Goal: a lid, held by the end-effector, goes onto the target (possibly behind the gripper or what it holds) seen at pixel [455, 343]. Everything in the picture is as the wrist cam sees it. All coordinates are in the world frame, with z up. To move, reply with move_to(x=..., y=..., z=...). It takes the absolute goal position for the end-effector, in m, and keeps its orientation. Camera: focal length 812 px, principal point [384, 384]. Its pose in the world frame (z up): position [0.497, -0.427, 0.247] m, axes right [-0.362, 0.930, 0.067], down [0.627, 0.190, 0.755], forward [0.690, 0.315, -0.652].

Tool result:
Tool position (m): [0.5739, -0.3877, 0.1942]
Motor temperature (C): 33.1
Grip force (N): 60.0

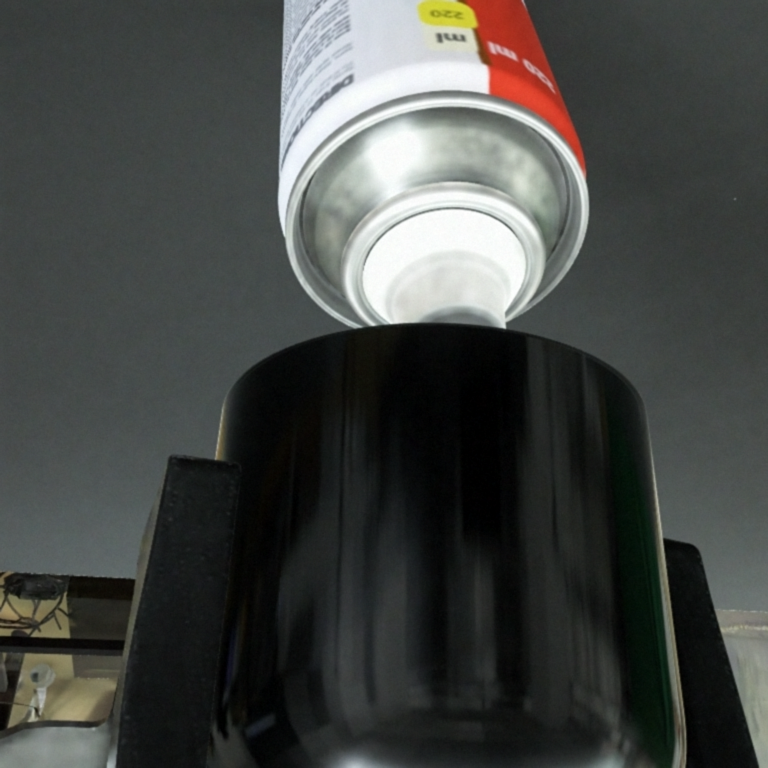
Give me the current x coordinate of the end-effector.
0.5739

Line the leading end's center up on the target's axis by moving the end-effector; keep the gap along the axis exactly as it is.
move_to(x=0.5749, y=-0.3812, z=0.1942)

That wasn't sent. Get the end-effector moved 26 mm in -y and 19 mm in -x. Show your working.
Now at [0.5739, -0.3877, 0.1942]
Move by [-0.0190, -0.0260, 0.0000]
x: 0.5739 - 0.0190 = 0.5549
y: -0.3877 - 0.0260 = -0.4137
z: 0.1942 + 0.0000 = 0.1942
Answer: move_to(x=0.5549, y=-0.4137, z=0.1942)
